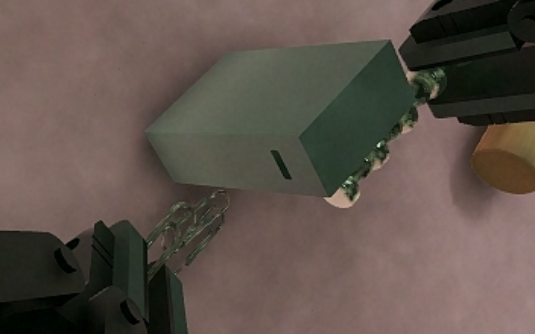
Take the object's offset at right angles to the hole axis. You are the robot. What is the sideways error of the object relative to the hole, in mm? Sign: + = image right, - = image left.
-8.5 mm
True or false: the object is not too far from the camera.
True
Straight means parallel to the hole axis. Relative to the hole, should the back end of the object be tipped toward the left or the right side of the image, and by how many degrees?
Toward the left side, 4 degrees
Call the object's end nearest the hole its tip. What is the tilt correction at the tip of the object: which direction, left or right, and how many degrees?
Right, 4°
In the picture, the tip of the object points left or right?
left
